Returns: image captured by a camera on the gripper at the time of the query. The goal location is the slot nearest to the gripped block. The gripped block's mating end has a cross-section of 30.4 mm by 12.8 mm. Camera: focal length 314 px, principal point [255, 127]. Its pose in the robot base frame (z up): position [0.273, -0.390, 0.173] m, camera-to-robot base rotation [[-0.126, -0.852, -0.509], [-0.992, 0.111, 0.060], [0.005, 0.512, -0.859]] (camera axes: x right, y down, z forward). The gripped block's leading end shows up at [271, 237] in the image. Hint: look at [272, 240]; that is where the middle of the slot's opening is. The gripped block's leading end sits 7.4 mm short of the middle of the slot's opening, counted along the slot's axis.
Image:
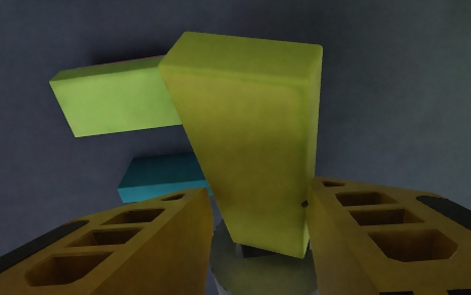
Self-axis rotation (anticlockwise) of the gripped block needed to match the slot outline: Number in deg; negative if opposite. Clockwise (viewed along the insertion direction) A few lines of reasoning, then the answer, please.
Across its leading end, its midline runs from [237, 228] to [307, 247]
Matched to the slot, that would run from [235, 240] to [308, 234]
So it's rolled about 20° clockwise
=> +20
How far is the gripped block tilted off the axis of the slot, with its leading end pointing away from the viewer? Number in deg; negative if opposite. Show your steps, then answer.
If it were straight, the gripped block would be seen about 40° from end-on
It's seen about 21° from end-on
Its tail end leans 40 - 21 = 19° toward the viewer, so its leading end points away from the viewer
=> +19
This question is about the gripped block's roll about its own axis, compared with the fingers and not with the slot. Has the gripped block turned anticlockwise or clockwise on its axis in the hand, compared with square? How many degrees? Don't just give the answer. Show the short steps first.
Across its leading end, its midline runs from [237, 228] to [307, 247]
Square in the fingers, that would run from [235, 239] to [308, 235]
So it's rolled about 19° clockwise
=> Clockwise, 19°
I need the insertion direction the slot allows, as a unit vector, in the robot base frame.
[-1.00, 0.00, 0.00]
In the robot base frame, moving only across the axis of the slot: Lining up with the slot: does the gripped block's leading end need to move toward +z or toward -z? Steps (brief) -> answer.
Move to the right ≈ 0.4 mm, along [0.00, -1.00, -0.07]
Move away from the viewer ≈ 4.4 mm, along [0.00, 0.07, -1.00]
z: 0.4 × -0.07 + 4.4 × -1.0 = -4.4 mm
=> -z
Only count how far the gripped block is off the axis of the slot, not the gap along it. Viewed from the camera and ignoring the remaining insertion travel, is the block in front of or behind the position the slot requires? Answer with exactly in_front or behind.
in_front
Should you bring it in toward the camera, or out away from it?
Out away from it
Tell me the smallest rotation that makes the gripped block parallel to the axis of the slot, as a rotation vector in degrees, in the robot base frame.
[0, 19, 1]
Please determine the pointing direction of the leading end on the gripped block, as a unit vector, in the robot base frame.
[-0.95, 0.01, -0.32]
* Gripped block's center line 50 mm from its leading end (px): [260, 174]
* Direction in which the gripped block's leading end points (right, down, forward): [0.11, 0.64, 0.76]
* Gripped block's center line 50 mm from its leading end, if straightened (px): [256, 136]
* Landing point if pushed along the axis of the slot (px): [273, 249]
